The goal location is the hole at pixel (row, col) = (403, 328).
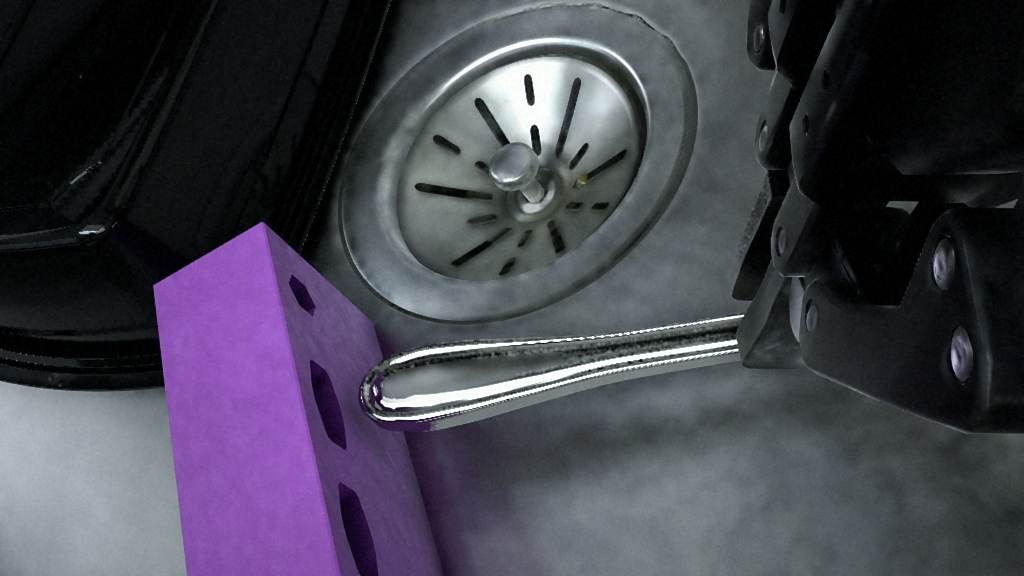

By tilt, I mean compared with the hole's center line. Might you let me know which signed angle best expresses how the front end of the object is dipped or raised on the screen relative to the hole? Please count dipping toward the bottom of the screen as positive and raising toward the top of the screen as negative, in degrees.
-18°

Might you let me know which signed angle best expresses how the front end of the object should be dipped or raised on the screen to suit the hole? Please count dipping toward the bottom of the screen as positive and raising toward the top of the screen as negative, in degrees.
+18°

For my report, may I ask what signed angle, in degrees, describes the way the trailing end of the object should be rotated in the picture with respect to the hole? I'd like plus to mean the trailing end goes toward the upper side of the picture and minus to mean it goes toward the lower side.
+18°

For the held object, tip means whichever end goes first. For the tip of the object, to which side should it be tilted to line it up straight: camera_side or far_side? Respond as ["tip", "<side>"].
["tip", "camera_side"]

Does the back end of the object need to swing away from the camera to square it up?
Yes

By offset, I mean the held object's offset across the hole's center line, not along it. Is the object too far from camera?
Yes

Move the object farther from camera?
No
